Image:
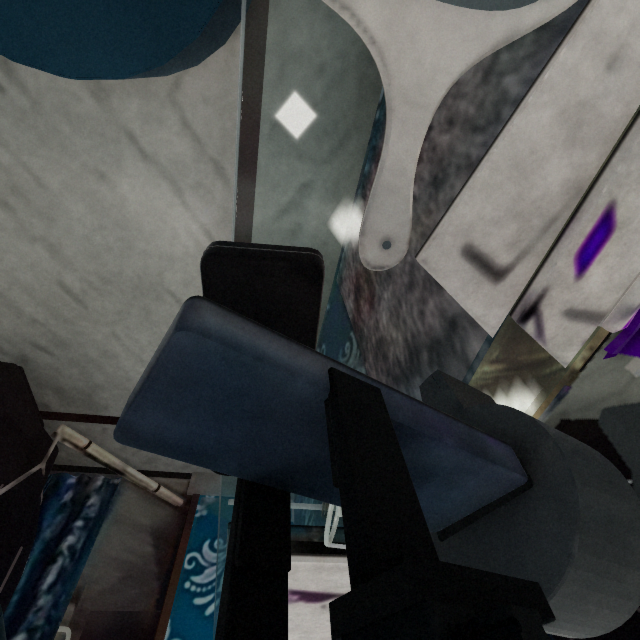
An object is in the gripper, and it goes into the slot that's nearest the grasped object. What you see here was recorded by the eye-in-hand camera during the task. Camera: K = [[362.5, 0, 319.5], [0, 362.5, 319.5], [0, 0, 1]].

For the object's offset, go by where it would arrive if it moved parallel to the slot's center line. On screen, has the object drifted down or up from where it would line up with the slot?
Up

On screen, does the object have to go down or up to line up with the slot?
Down

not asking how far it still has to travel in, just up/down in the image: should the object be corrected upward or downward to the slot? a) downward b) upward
a

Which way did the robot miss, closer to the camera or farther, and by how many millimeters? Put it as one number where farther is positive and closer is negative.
-2 mm

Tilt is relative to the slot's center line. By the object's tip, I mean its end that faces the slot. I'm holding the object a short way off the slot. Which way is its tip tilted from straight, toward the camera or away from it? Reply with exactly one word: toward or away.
away
